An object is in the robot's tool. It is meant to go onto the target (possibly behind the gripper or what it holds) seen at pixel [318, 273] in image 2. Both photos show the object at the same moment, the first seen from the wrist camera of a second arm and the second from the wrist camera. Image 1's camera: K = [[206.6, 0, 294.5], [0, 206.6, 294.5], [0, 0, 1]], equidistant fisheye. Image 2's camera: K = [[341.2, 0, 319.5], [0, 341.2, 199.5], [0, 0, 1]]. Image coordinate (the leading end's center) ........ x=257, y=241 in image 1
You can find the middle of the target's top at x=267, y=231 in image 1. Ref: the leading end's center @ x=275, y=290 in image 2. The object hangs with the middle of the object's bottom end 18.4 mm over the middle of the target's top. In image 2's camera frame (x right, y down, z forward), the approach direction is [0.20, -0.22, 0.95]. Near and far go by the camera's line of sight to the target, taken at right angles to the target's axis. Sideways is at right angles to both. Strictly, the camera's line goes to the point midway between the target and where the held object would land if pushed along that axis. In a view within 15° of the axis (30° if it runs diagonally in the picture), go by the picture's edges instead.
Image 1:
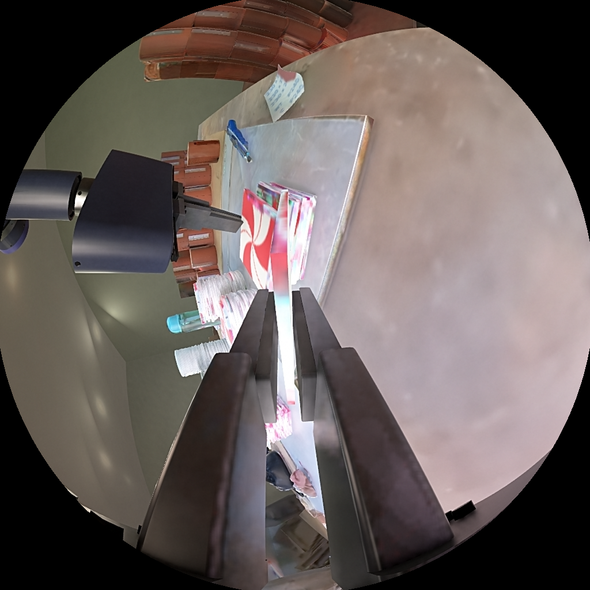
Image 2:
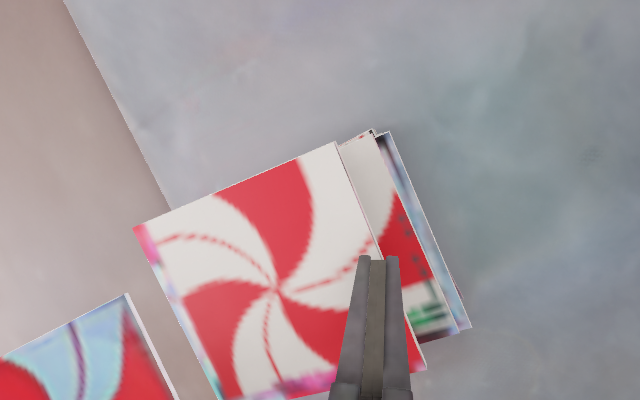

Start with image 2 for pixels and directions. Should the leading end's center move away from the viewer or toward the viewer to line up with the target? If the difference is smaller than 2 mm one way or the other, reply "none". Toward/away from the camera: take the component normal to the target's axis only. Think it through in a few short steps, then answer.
Image 2: leading end at x=275, y=290, target at x=318, y=273
Image 1: leading end at x=257, y=241, target at x=267, y=231
Let g be the gap along the axis, d the offset away from image 2's camera, and s the offset to the right in image 2
s ≈ -12.8 mm
In image 2 it looks 15.0 mm out along the axis: 0.46 g + 0.88 d + 0.07 s = 15.0
In image 1 it looks 12.6 mm out along the axis: 0.92 g - 0.39 d + 0.08 s = 12.6
Solving: g = 18.4 mm, d = 8.5 mm
Answer: Toward
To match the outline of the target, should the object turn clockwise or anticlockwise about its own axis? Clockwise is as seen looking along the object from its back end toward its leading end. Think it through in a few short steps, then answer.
Across its leading end, its midline runs from x=227, y=186 to x=319, y=386
Matched to the target, that would run from x=223, y=188 to x=323, y=385
So it's rolled about 2° clockwise
Answer: Anticlockwise
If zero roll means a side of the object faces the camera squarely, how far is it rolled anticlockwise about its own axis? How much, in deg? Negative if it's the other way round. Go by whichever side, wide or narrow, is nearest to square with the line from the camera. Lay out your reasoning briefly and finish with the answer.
Across its leading end, its midline runs from x=227, y=186 to x=319, y=386
Square to the camera, that would run from x=184, y=226 to x=369, y=357
So it's rolled about 34° clockwise
Answer: -34
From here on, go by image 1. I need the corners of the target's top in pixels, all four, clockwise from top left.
x=257, y=183, x=295, y=202, x=281, y=288, x=251, y=249
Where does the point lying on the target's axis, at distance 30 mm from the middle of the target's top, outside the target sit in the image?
x=244, y=233
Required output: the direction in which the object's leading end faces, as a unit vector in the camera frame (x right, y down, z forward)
[0.86, -0.20, 0.47]
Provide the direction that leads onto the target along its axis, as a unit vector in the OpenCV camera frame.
[0.86, -0.21, 0.47]
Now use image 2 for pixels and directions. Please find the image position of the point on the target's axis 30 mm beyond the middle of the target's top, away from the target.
x=302, y=305
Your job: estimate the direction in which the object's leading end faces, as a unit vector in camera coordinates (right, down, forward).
[0.20, -0.22, 0.96]
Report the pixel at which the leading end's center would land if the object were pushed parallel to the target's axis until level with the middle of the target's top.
x=287, y=273
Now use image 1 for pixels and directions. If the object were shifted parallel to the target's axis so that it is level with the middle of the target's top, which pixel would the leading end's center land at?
x=272, y=240
